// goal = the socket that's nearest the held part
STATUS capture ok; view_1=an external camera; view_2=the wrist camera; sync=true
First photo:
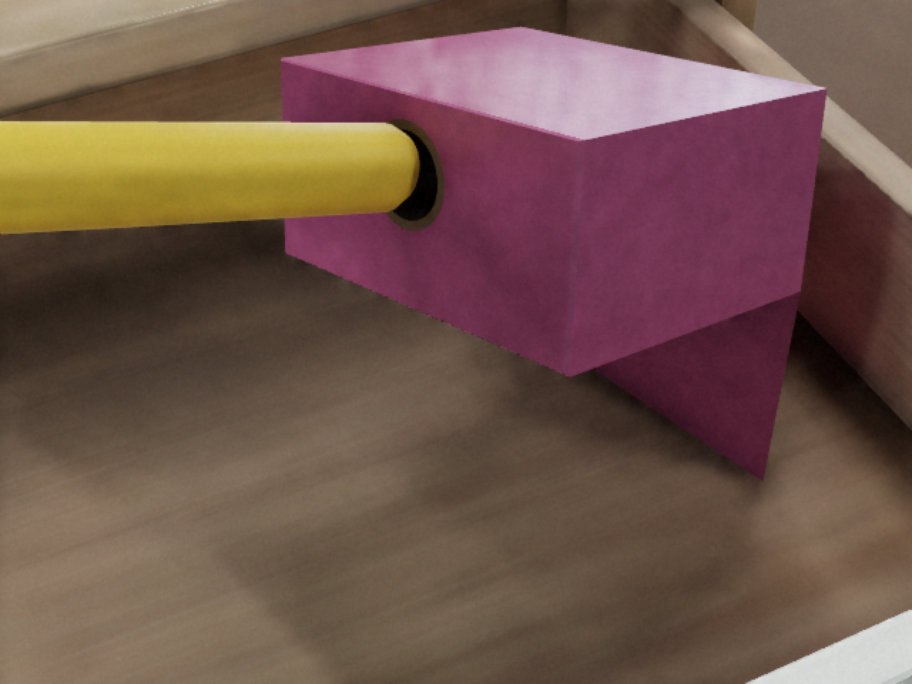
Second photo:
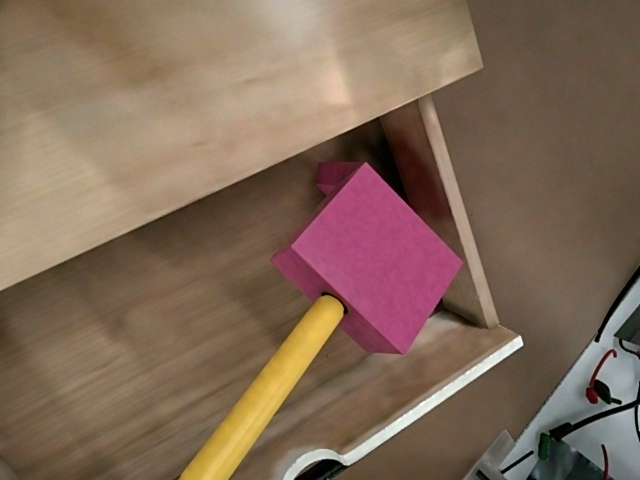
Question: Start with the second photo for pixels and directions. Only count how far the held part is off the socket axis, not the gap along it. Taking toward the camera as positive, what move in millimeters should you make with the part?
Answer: -2 mm
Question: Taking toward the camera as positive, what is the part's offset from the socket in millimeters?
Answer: 2 mm
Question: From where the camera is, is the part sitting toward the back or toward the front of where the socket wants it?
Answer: front
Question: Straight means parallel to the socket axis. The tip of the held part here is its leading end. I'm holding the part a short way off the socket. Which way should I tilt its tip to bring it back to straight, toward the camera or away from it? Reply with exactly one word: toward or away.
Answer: toward
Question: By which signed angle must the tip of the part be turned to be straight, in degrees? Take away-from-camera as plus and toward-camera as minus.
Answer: -8°
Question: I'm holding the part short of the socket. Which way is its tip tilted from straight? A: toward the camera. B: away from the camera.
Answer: B
